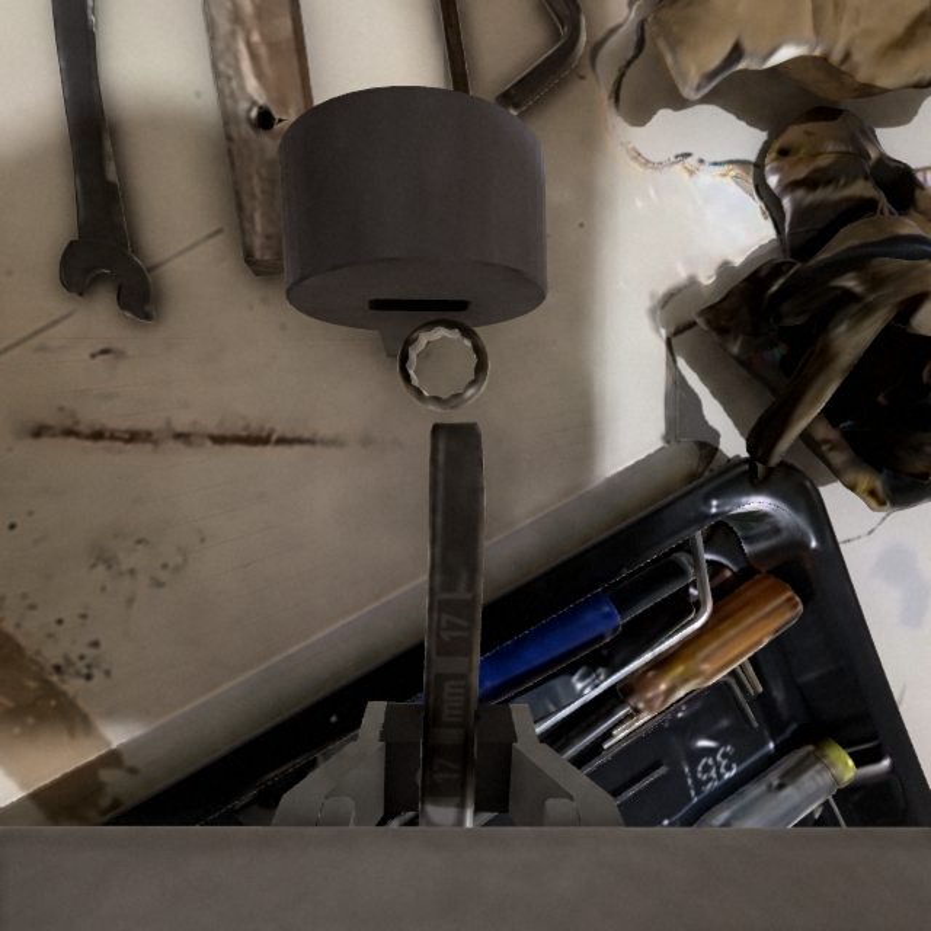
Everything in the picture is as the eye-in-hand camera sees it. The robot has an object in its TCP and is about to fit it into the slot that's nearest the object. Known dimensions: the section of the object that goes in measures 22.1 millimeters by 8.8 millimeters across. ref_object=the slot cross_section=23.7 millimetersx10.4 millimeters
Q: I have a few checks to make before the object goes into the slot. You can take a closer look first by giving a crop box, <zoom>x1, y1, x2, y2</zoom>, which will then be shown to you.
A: <zoom>210, 210, 710, 710</zoom>
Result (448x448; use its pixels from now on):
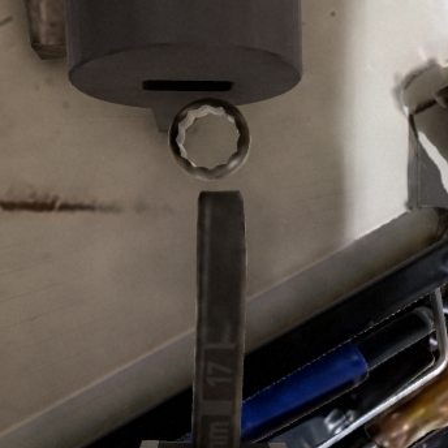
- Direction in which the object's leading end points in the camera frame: [0.03, -1.00, -0.05]
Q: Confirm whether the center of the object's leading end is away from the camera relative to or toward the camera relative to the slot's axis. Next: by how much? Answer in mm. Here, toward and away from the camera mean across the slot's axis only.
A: Away, 4.4 mm
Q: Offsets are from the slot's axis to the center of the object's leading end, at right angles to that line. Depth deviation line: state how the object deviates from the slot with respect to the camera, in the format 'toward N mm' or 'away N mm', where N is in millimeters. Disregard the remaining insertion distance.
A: away 4.4 mm
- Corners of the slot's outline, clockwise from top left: [142, 79], [237, 81], [229, 91], [142, 90]
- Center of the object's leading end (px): [210, 99]
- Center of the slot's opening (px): [188, 86]
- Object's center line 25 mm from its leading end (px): [208, 191]
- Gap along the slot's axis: 2.5 mm
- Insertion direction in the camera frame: [-0.04, -1.00, -0.07]
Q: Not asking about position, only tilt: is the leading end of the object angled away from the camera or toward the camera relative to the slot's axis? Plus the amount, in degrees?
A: Away, 1°
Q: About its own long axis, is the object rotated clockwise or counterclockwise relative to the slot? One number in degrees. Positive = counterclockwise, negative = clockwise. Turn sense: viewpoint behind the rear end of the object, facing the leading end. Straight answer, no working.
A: +16
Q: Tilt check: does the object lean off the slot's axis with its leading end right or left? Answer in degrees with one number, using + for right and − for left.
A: +4
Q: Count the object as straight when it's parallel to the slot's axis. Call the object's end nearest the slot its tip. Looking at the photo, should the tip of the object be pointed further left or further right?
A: It should be pointed further left.
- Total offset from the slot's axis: 7.2 mm
